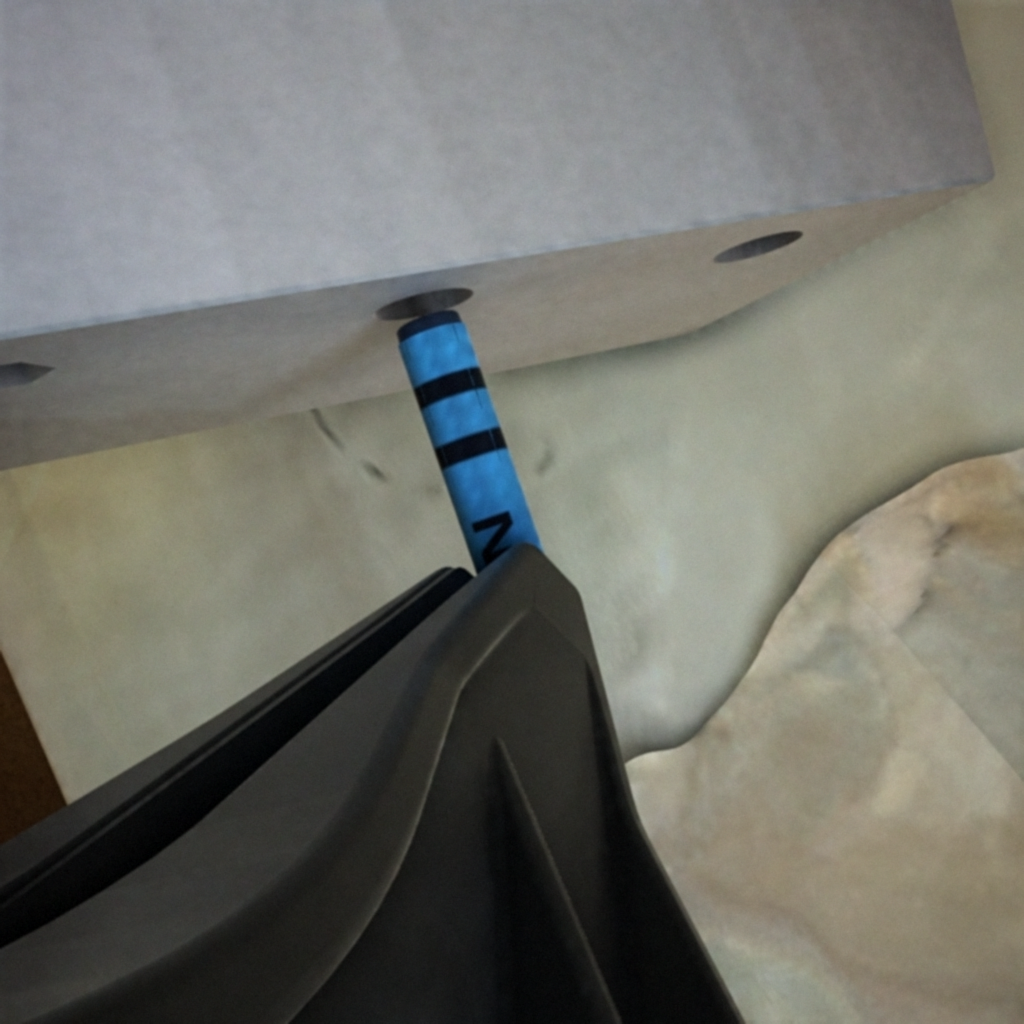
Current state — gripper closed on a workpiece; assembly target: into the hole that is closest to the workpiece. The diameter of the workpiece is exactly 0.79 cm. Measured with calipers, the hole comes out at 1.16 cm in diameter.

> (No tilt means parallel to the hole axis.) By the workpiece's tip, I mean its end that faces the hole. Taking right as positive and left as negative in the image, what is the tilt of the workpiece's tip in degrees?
-5°

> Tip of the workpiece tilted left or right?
Left
